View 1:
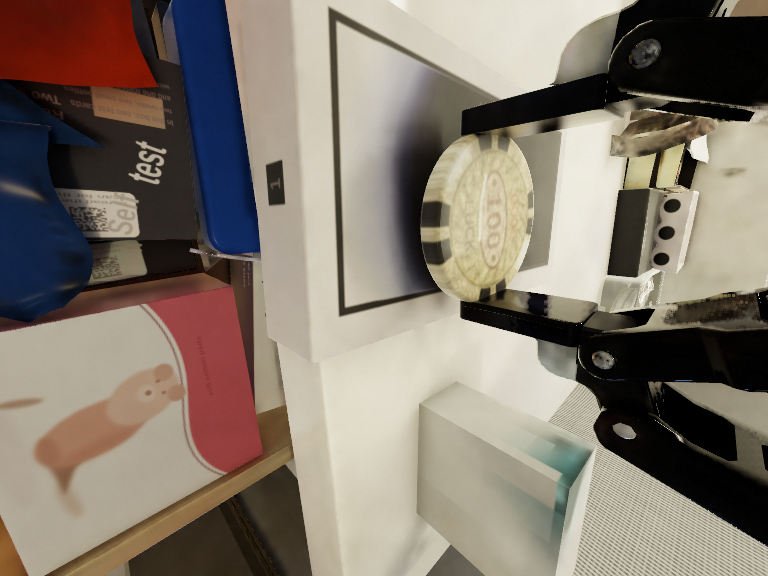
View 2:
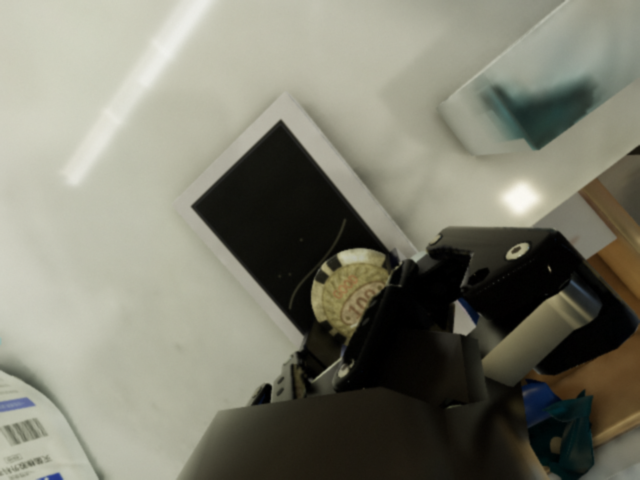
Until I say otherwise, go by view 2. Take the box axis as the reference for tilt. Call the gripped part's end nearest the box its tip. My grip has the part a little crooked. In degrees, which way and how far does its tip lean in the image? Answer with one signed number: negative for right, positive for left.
2°

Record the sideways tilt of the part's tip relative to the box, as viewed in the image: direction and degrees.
Left, 2°

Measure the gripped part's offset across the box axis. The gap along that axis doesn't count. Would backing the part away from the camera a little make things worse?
Yes

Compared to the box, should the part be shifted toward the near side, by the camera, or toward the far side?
Toward the near side, 9 mm.

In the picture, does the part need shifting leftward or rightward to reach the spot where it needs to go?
It needs shifting leftward.
